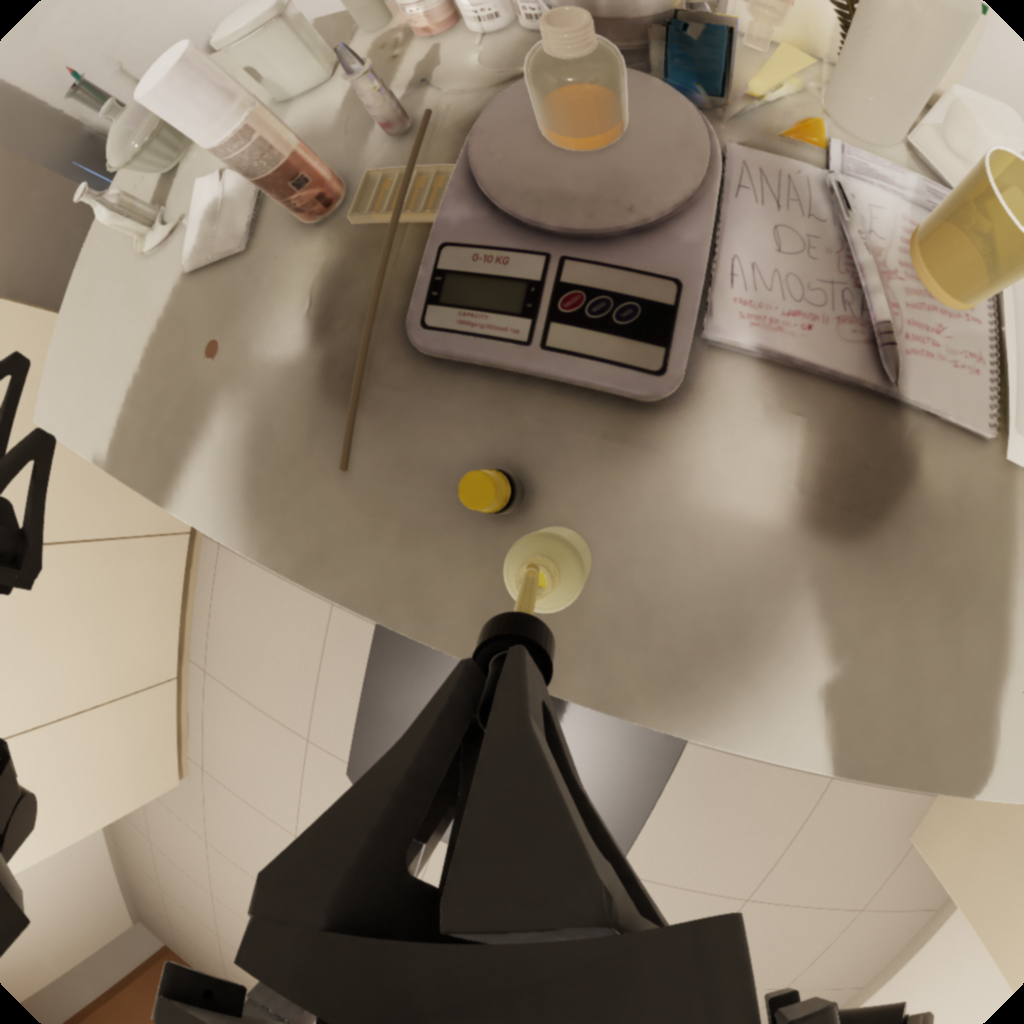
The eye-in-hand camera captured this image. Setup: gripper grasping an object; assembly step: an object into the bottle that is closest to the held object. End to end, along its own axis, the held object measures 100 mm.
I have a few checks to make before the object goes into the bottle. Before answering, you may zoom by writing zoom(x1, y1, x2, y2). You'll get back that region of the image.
zoom(480, 520, 580, 620)
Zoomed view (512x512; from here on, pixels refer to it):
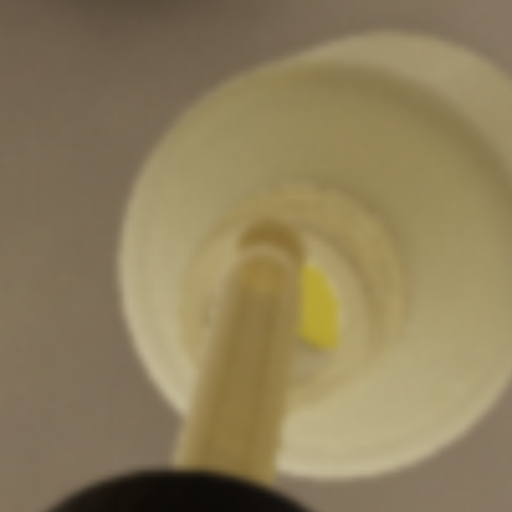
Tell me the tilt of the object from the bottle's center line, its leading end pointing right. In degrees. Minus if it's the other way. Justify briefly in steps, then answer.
Leading end at [272, 238]
30 mm back along its center line: [238, 402]
If it were straight, that would be at [190, 297]
The difference has a component of 44.4 px right
At about 14.05 px/mm, that's 44.4 / 14.05 = 3.2 mm
Its back end leans asin(3.2 / 30) = 6° that way, so its leading end points left
Final answer: -6
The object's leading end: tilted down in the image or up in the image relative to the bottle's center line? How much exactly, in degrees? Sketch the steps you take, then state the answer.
Leading end at [272, 238]
30 mm back along its center line: [238, 402]
If it were straight, that would be at [190, 297]
The difference has a component of 106.7 px down in the image
At about 14.06 px/mm, that's 106.7 / 14.06 = 7.6 mm
Its back end leans asin(7.6 / 30) = 15° that way, so its leading end points up in the image
Final answer: Up, 15 degrees
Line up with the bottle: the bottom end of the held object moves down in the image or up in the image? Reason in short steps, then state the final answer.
Leading end at [272, 238], bottle at [272, 320]
Gap along the axis ≈ 2.7 mm
Pushed straight in, it lands at [278, 234]
Its miss has a component of 85.9 px up in the image
Scale that way ≈ 11.95 px/mm
Offset = 85.9 / 11.95 = 7.2 mm
Final answer: Down
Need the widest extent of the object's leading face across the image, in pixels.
69 px
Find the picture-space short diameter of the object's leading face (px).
63 px
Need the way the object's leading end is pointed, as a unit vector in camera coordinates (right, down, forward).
[0.12, -0.28, 0.95]
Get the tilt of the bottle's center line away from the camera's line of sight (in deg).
15 degrees
